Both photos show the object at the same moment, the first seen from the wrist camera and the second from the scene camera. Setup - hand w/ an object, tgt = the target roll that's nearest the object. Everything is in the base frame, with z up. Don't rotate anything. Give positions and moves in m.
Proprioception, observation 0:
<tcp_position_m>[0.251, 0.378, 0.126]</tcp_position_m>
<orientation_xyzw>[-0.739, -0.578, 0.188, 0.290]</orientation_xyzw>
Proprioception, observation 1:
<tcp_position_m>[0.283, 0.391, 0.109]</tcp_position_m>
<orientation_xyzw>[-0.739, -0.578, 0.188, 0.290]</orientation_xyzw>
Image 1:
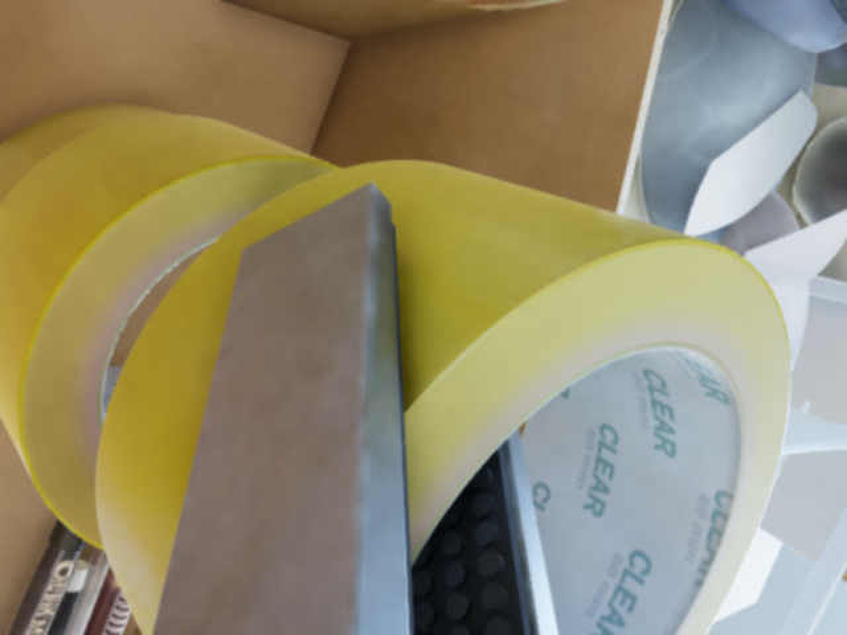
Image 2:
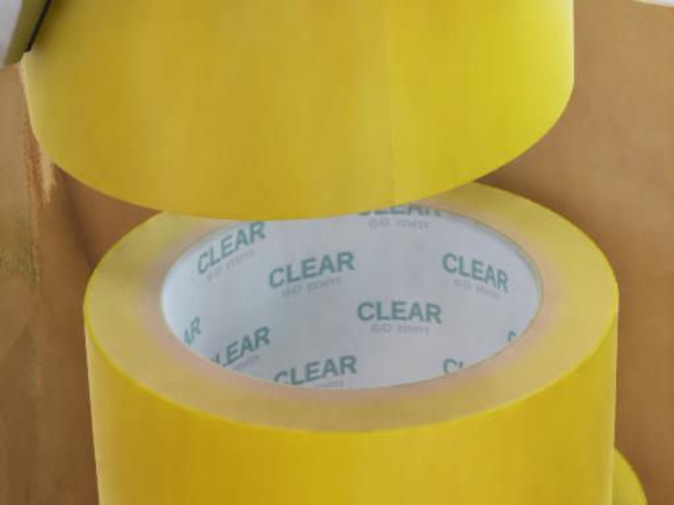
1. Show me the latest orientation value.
[-0.739, -0.578, 0.188, 0.290]
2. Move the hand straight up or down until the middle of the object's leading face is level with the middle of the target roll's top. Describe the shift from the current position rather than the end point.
[0.000, 0.000, -0.049]
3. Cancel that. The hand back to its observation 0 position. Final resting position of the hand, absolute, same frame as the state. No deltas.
[0.251, 0.378, 0.126]
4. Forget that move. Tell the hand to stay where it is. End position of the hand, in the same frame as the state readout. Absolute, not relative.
[0.283, 0.391, 0.109]
